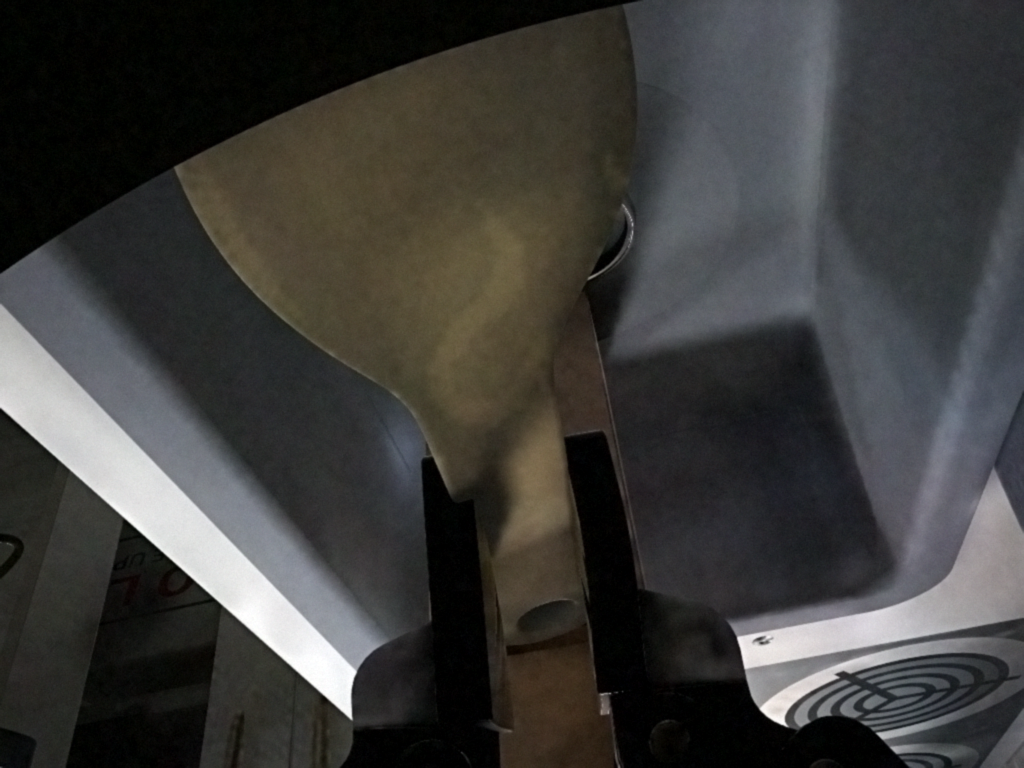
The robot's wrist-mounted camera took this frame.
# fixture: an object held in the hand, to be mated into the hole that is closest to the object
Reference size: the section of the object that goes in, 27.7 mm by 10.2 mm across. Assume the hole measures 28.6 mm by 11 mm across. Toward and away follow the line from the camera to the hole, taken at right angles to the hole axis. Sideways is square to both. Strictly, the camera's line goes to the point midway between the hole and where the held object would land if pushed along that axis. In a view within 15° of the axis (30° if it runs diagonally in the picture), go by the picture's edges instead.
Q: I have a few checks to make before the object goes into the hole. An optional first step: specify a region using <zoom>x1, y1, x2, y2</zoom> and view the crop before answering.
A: <zoom>310, 240, 780, 710</zoom>
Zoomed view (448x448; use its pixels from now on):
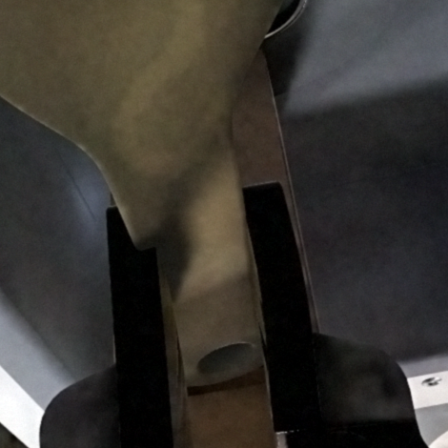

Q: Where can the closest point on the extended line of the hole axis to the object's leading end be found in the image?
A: x=211, y=361

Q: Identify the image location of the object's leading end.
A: x=226, y=359

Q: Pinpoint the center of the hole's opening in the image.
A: x=214, y=368

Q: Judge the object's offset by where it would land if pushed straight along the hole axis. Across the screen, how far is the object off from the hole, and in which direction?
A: 3 mm to the right

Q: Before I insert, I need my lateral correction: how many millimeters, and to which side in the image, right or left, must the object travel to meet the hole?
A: 3 mm, left

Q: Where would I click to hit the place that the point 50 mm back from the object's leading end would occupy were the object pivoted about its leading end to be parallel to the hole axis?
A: x=175, y=246

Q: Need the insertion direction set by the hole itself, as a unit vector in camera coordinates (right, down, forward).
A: [0.22, 0.61, 0.76]

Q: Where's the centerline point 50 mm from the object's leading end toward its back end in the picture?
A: x=201, y=264

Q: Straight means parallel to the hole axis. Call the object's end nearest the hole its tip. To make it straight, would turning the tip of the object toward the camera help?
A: Yes

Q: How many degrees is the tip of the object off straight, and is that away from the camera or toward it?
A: 6°, away from the camera

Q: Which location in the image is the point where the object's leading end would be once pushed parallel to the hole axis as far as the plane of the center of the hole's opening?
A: x=229, y=366

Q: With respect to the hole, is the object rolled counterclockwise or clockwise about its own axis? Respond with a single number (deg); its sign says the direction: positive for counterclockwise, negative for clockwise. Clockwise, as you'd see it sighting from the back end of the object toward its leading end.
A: 11

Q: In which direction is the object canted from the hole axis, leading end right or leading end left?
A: Left

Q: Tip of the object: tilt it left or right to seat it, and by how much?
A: Right by 3°

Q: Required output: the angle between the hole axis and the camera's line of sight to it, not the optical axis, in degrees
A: 25°

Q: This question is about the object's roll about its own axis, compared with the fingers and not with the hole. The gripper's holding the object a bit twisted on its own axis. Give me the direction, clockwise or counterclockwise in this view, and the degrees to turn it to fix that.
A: Clockwise, 10°

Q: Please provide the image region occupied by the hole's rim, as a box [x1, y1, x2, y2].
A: [153, 336, 279, 402]

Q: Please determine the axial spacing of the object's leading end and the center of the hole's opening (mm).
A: 4 mm

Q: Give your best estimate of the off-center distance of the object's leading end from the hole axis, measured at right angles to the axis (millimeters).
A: 4 mm
